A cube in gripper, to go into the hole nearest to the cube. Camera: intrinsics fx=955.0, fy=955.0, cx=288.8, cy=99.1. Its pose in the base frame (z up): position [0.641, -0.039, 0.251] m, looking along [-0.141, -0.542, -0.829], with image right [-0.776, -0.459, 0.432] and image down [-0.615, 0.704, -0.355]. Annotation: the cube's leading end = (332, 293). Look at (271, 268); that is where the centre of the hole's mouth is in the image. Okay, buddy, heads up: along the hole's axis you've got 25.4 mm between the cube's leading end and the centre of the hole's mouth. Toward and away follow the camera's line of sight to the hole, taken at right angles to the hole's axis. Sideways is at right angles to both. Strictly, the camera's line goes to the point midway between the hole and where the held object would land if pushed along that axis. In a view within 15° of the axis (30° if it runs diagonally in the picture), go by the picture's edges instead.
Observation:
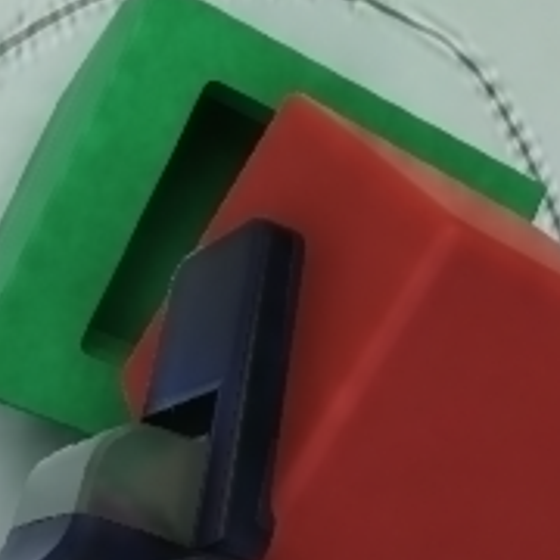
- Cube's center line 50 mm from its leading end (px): (498, 502)
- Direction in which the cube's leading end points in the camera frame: [-0.32, -0.27, 0.91]
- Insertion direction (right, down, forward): [-0.32, 0.00, 0.95]
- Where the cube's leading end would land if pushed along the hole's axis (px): (281, 266)
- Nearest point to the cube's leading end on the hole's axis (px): (320, 296)
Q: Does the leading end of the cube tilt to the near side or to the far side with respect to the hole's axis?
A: Near side
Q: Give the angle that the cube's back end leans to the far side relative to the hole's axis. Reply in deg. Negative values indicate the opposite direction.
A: 8.8
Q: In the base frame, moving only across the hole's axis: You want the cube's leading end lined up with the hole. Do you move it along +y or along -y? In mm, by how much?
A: +y, 1 mm
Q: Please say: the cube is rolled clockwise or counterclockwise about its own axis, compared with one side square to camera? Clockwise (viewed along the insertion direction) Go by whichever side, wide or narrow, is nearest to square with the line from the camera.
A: Counterclockwise
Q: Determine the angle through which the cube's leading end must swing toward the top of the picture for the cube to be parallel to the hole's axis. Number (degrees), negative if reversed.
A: -13.2
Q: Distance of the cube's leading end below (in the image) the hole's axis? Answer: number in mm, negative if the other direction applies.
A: -1
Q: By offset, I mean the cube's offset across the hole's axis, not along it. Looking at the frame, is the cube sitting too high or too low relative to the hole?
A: Too high
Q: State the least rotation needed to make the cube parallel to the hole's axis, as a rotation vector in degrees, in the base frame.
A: [12, 10, -3]
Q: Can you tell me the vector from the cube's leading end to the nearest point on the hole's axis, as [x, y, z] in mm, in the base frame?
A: [1.4, 1.5, -0.4]
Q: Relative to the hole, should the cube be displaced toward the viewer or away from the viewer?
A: Toward the viewer
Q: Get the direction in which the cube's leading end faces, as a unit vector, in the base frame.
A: [0.29, -0.54, -0.79]
